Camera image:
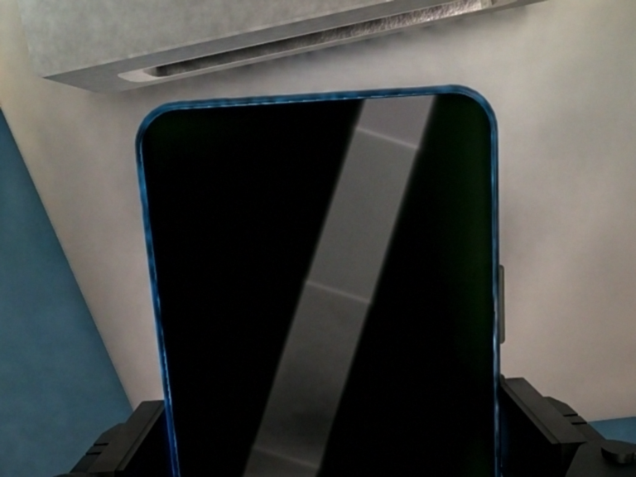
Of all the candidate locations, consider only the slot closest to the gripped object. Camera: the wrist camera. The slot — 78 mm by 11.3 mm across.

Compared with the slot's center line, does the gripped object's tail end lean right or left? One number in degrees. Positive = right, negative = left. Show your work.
Leading end at (311, 92)
50 mm back along its center line: (326, 321)
If it were straight, that would be at (353, 321)
The difference has a component of 27.2 px left
At about 4.51 px/mm, that's 27.2 / 4.51 = 6.0 mm
Its tail end leans asin(6.0 / 50) = 7° that way, so its leading end points right
So: -7

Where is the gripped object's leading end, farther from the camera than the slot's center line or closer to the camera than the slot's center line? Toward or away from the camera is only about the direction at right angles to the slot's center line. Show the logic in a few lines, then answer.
Leading end at (311, 92), slot at (317, 38)
Gap along the axis ≈ 12.0 mm
Pushed straight in, it lands at (301, 34)
Its miss has a component of 6.7 px closer to the camera
Scale that way ≈ 1.14 px/mm
Offset = 6.7 / 1.14 = 5.9 mm
So: closer

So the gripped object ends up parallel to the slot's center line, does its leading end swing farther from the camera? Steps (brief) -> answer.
If it were straight, the gripped object would be seen about 82° from end-on
It's seen about 85° from end-on
Its tail end leans 85 - 82 = 3° farther from the camera, so its leading end points closer to the camera
So: yes

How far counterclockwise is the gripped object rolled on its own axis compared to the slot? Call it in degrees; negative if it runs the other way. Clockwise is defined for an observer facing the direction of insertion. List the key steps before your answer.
Across its leading end, its midline runs from (155, 102) to (468, 82)
Matched to the slot, that would run from (159, 103) to (472, 80)
So it's rolled about 5° clockwise
So: -5

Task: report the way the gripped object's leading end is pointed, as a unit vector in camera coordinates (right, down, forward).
[-0.06, -0.98, -0.16]
